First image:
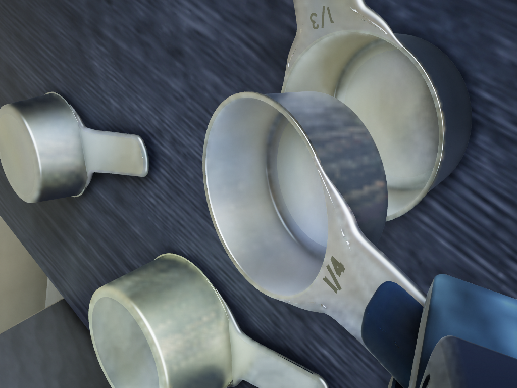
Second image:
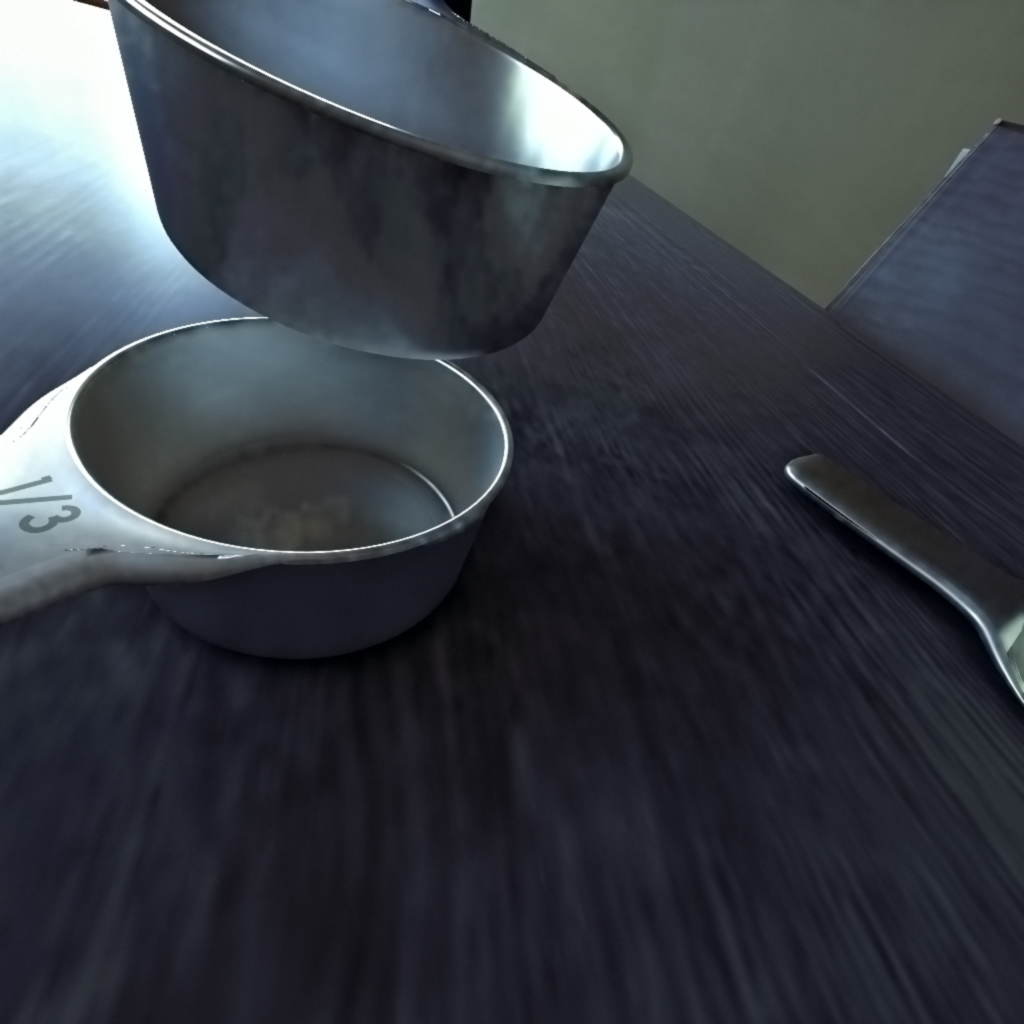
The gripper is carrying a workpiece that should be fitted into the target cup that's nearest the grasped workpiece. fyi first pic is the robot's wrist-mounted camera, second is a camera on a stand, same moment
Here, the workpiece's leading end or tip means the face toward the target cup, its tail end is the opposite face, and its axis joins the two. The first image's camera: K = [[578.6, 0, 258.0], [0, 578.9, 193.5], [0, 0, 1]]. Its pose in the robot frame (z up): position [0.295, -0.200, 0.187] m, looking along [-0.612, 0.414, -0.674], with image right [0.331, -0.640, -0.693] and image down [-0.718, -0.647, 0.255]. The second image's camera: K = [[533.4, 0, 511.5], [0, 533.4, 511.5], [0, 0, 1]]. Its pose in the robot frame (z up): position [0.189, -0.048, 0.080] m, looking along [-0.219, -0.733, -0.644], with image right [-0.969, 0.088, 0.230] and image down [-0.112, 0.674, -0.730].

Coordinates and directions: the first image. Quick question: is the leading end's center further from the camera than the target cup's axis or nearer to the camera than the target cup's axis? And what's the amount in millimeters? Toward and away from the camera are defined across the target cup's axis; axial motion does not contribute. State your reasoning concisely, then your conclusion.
The first image: leading end at [322, 180], target cup at [351, 129]
The second image: leading end at [374, 250], target cup at [316, 407]
Let g be the gap along the axis, d the offset away from the first image's camera, and s the offset downward in the first image
s ≈ 12.3 mm
In the first image it looks 12.6 mm out along the axis: 0.6 g + 0.8 d - 0.04 s = 12.6
In the second image it looks 23.9 mm out along the axis: 0.84 g - 0.39 d + 0.38 s = 23.9
Solving: g = 22.6 mm, d = -0.6 mm
So: 0.6 mm nearer

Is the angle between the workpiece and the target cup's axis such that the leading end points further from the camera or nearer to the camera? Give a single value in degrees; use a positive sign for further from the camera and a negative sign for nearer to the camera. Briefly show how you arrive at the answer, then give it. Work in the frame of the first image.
Leading end at [322, 180]
20 mm back along its center line: [271, 195]
If it were straight, that would be at [279, 196]
The difference has a component of 7.6 px further from the camera
At about 2.42 px/mm, that's 7.6 / 2.42 = 3.1 mm
Its tail end leans asin(3.1 / 20) = 9° that way, so its leading end points nearer to the camera
So: -9

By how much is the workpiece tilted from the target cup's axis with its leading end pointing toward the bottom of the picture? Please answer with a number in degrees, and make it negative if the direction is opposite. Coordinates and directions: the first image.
3
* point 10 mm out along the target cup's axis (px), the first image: [333, 135]
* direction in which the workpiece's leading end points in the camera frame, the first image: [0.80, -0.23, 0.55]
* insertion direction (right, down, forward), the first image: [0.69, -0.25, 0.67]
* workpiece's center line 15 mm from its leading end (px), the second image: [390, 140]
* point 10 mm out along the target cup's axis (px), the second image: [315, 350]
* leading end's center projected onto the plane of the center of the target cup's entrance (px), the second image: [366, 382]
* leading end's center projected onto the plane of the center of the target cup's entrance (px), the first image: [364, 163]
